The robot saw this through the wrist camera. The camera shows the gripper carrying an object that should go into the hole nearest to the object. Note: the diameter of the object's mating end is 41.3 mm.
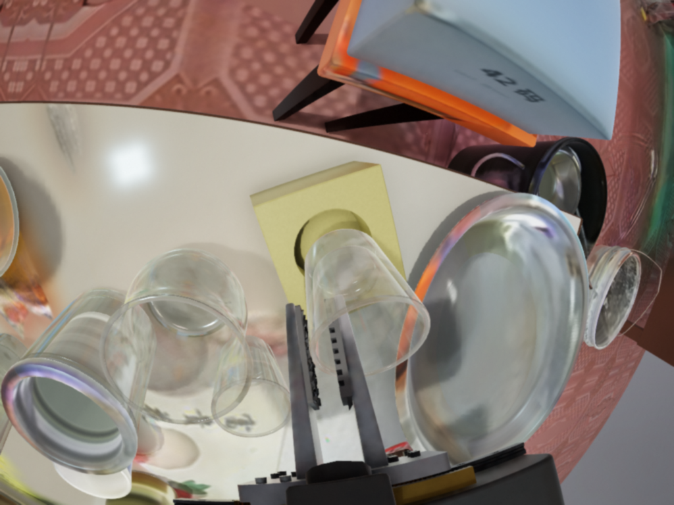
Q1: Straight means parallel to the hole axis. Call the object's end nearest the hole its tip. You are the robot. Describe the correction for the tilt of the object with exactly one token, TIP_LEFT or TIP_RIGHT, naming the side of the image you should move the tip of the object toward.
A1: TIP_LEFT

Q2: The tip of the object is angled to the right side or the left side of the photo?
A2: It is angled to the right side.

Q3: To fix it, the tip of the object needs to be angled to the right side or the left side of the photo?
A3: It needs to be angled to the left side.

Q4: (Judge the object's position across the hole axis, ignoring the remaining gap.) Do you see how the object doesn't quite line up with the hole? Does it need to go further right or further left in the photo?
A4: It needs to go further left.

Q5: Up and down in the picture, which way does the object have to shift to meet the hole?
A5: Up

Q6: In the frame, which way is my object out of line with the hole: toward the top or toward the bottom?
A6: bottom

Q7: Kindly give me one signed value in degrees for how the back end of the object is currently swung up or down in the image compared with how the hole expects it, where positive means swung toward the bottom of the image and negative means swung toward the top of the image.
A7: +18°
